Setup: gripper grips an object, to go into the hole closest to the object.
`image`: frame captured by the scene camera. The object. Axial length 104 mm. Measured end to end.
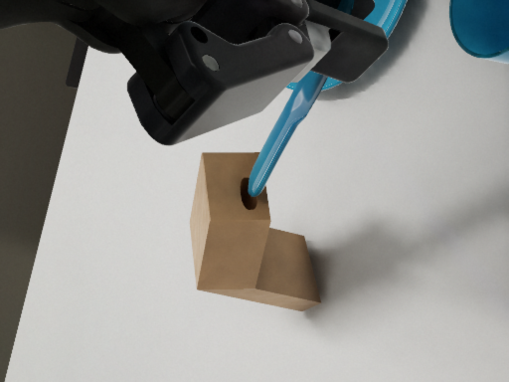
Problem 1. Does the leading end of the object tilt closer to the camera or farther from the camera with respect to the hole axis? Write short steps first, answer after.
If it were straight, the object would be seen about 38° from end-on
It's seen about 43° from end-on
Its rear end leans 43 - 38 = 5° farther from the camera, so its leading end points closer to the camera
Final answer: closer
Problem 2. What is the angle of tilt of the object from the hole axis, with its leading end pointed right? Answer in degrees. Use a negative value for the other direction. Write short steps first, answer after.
Leading end at [250, 191]
50 mm back along its center line: [298, 102]
If it were straight, that would be at [270, 102]
The difference has a component of 27.8 px right
At about 2.99 px/mm, that's 27.8 / 2.99 = 9.3 mm
Its rear end leans asin(9.3 / 50) = 11° that way, so its leading end points left
Final answer: -11
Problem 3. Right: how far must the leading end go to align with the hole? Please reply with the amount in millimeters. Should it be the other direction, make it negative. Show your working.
Leading end at [250, 191], hole at [248, 193]
Gap along the axis ≈ 0.8 mm
Pushed straight in, it lands at [250, 193]
Its miss has a component of 1.6 px right
Scale that way ≈ 2.81 px/mm
Offset = 1.6 / 2.81 = 0.6 mm
Final answer: -0.6
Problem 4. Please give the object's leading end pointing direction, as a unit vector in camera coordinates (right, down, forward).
[-0.32, 0.60, 0.73]
